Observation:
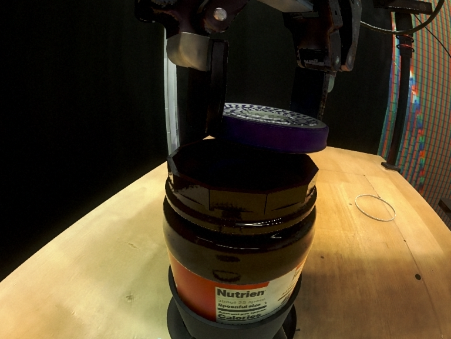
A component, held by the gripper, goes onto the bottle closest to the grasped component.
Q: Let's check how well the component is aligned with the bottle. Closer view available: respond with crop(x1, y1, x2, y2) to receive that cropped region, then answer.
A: crop(130, 50, 380, 300)
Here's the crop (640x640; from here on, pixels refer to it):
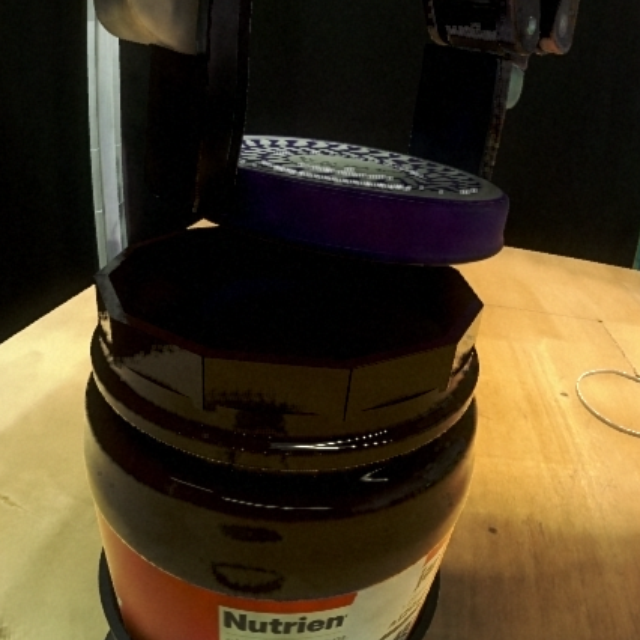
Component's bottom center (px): [341, 205]
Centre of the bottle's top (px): [290, 270]
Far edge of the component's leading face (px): [338, 177]
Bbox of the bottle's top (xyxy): [96, 223, 483, 365]
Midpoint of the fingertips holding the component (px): [336, 223]
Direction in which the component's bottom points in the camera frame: [-0.10, 0.90, 0.43]
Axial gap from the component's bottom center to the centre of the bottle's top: 5.1 mm
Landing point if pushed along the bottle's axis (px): [339, 229]
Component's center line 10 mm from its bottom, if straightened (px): [344, 157]

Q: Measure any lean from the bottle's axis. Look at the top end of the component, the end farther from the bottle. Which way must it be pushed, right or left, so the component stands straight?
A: Left

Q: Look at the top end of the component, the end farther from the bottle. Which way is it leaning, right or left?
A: Right

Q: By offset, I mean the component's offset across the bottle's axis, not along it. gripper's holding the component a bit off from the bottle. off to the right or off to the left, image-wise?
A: to the right

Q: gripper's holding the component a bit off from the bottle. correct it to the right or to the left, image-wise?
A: to the left

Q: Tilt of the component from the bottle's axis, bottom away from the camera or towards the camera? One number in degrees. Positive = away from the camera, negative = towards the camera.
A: +1

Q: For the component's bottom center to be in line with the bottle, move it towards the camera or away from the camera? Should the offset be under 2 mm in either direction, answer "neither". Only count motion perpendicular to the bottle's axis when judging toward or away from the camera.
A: Towards
